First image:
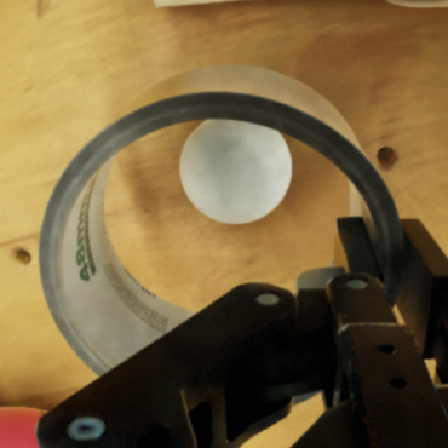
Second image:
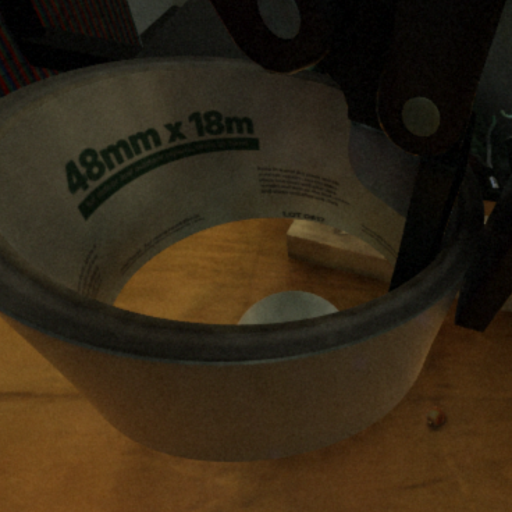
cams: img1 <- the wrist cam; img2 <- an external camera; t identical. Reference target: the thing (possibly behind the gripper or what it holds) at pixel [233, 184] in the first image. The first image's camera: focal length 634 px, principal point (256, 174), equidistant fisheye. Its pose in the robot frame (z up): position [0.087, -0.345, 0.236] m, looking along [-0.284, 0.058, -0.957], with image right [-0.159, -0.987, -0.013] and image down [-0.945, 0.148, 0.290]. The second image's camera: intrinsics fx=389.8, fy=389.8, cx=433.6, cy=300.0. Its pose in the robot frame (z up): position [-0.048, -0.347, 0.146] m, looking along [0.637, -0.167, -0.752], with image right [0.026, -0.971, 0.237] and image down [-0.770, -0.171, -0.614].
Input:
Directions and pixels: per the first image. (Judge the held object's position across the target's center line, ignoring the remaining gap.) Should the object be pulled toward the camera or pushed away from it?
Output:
pulled
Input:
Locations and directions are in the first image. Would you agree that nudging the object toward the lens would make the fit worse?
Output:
No
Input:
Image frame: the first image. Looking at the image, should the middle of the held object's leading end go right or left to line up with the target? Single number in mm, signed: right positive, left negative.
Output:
1.6
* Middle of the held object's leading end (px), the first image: (224, 205)
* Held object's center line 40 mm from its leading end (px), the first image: (215, 259)
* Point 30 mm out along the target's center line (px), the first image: (228, 216)
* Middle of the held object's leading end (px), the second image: (277, 304)
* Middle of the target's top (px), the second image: (292, 314)
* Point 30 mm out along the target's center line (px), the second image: (287, 247)
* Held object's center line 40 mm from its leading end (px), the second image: (265, 191)
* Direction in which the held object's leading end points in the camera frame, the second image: [-0.24, 0.61, 0.75]
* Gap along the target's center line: 9.5 mm
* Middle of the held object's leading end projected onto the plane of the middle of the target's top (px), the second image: (279, 322)
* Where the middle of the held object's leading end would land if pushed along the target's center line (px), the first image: (226, 196)
